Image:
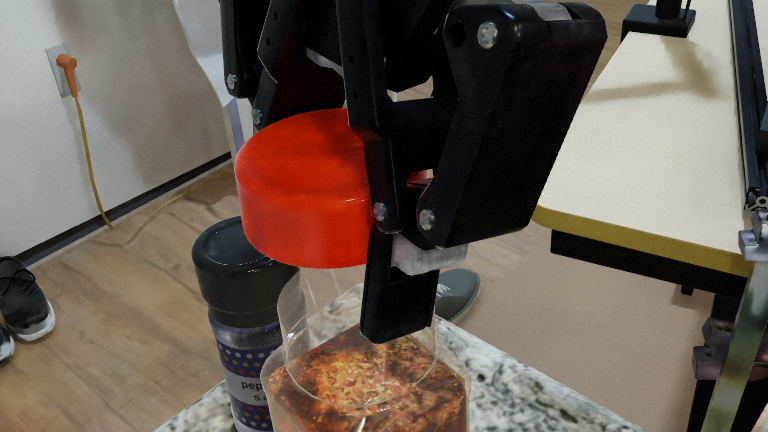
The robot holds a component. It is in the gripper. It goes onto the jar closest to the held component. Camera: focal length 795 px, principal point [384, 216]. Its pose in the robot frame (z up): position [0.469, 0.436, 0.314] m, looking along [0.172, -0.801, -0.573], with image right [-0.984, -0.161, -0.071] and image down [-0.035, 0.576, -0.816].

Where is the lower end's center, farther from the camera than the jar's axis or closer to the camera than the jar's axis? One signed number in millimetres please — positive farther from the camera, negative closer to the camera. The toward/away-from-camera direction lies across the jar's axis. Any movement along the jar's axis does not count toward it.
+3.3
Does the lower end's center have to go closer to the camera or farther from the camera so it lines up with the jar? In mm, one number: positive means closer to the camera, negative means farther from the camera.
+3.3
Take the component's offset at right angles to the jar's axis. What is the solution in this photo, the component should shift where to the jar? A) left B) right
B
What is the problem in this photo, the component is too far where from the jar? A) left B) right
A
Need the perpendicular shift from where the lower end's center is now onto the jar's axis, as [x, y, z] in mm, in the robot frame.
[-3.3, 2.5, 0.0]
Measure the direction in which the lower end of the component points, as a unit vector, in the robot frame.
[0.01, 0.02, -1.00]
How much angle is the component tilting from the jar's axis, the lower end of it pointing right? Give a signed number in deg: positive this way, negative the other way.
-1
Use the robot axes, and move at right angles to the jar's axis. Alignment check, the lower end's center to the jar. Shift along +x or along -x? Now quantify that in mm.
3.3 mm -x
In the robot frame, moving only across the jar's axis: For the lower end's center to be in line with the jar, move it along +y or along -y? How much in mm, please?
2.5 mm +y
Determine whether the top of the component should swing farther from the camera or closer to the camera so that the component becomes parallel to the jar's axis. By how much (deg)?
1° closer
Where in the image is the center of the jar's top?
[355, 297]
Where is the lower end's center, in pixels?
[337, 212]
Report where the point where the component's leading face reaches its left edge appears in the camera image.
[243, 222]
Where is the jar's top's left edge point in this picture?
[276, 307]
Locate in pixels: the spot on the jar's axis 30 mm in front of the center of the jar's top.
[346, 222]
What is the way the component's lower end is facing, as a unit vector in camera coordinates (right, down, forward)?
[0.06, 0.83, 0.56]
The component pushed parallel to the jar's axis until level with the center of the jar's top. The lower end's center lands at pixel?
[347, 291]
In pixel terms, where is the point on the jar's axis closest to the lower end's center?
[346, 217]
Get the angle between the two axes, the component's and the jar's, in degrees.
1
